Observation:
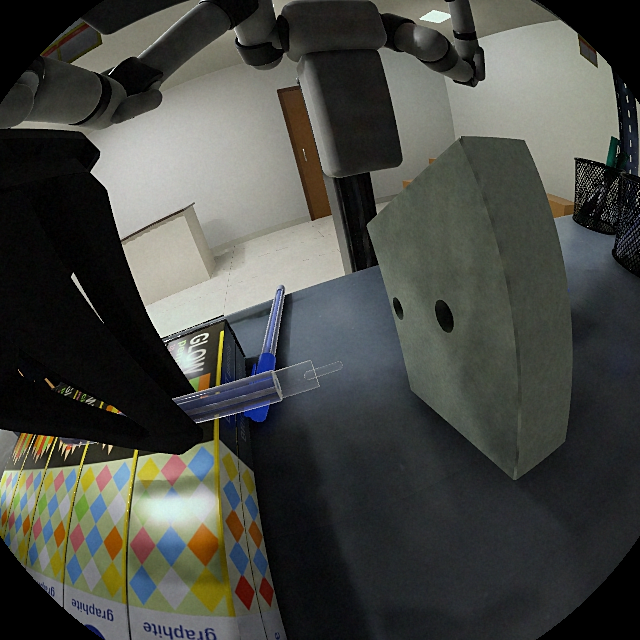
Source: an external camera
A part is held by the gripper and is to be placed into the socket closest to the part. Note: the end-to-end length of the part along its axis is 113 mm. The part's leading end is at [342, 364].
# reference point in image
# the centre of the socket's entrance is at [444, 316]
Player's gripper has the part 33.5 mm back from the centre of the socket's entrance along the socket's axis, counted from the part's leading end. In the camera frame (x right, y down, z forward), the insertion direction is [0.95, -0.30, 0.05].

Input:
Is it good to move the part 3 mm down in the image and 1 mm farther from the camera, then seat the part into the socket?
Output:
No. That move goes the wrong way. Shift the part 3 mm up in the image and 1 mm farther from the camera. Then push it straight in.
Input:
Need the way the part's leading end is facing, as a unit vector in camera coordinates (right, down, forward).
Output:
[0.95, -0.31, 0.06]
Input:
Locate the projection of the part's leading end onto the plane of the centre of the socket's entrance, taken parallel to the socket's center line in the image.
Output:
[449, 325]
